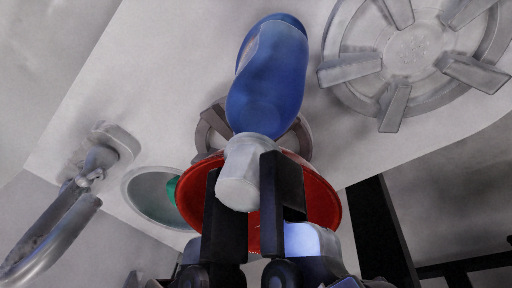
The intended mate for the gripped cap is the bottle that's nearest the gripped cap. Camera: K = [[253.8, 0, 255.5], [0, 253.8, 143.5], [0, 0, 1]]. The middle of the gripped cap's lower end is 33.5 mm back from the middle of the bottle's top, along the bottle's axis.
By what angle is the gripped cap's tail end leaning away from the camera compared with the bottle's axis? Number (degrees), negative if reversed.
-1
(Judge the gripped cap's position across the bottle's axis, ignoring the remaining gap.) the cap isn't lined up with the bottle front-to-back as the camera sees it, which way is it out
forward, toward the camera
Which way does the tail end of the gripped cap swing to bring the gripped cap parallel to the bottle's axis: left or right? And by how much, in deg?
right, 8°
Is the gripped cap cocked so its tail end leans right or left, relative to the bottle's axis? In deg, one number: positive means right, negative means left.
-8
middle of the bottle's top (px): [259, 120]
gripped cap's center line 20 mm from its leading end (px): [241, 188]
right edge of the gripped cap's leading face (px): [283, 163]
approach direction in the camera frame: [0.12, -0.65, 0.75]
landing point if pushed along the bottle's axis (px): [262, 113]
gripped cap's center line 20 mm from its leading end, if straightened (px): [247, 191]
